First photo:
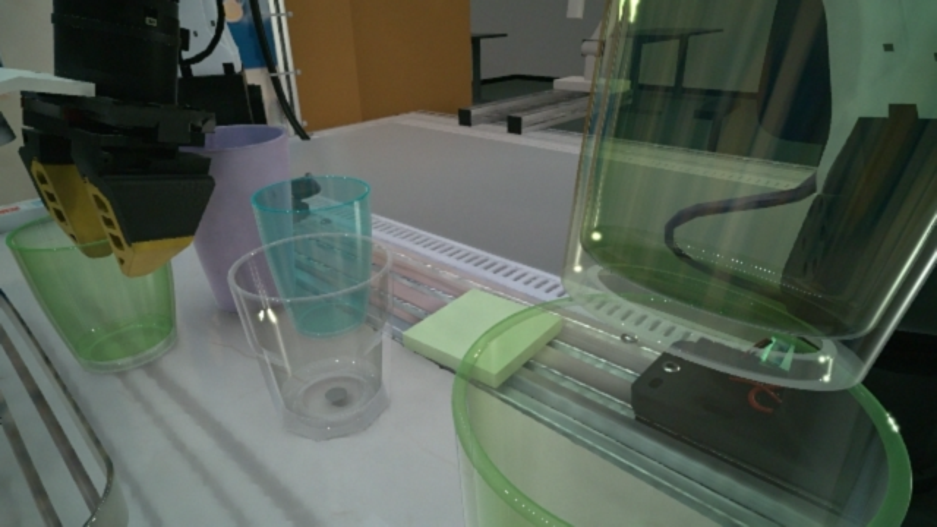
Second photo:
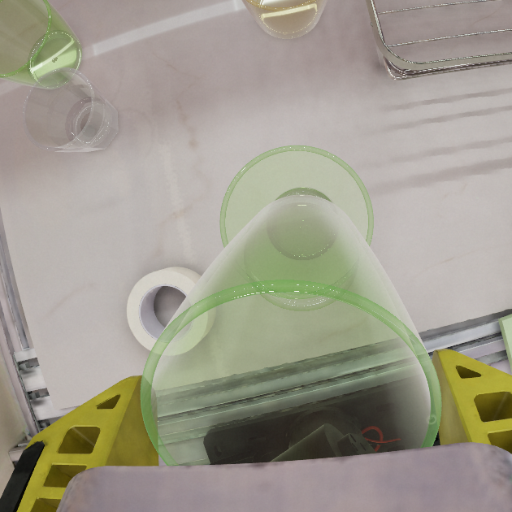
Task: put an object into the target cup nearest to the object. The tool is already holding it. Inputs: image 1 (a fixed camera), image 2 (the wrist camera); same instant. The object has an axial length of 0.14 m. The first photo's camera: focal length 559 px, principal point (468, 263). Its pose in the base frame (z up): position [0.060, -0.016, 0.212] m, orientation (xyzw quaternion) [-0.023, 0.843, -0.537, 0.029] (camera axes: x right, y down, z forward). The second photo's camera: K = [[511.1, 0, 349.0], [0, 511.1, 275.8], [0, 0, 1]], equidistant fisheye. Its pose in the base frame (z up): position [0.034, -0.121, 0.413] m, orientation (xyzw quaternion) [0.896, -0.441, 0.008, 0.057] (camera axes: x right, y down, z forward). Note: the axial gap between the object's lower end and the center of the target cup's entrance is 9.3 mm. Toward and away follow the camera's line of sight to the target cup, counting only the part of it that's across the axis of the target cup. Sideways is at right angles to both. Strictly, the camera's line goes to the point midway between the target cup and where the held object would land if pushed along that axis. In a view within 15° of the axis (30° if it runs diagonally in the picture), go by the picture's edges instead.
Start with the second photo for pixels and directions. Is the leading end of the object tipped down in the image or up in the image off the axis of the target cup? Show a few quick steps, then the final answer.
Leading end at (301, 250)
50 mm back along its center line: (298, 290)
If it were straight, that would be at (298, 256)
The difference has a component of 34.3 px down in the image
At about 2.37 px/mm, that's 34.3 / 2.37 = 14.5 mm
Its rear end leans asin(14.5 / 50) = 17° that way, so its leading end points up in the image
Answer: up
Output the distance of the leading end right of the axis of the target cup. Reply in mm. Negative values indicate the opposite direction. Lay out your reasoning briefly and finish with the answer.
Leading end at (301, 250), target cup at (296, 222)
Gap along the axis ≈ 9.3 mm
Pushed straight in, it lands at (302, 250)
Its miss has a component of 6.0 px right
Scale that way ≈ 1.87 px/mm
Offset = 6.0 / 1.87 = 3.2 mm
Answer: 3.2
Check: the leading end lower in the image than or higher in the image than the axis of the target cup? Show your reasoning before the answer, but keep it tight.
Leading end at (301, 250), target cup at (296, 222)
Gap along the axis ≈ 9.3 mm
Pushed straight in, it lands at (302, 250)
Its miss has a component of 28.0 px down in the image
Scale that way ≈ 1.88 px/mm
Offset = 28.0 / 1.88 = 14.9 mm
Answer: lower
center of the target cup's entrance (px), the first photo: (657, 388)
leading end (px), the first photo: (697, 319)
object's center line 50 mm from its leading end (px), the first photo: (784, 76)
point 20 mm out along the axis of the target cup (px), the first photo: (670, 300)
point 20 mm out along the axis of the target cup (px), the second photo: (294, 221)
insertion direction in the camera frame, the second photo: [-0.06, -0.09, 0.99]
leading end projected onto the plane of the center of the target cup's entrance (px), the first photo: (691, 355)
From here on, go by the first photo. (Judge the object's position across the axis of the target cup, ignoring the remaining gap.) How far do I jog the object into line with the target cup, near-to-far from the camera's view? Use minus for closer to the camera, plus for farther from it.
-14.3 mm
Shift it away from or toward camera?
Toward
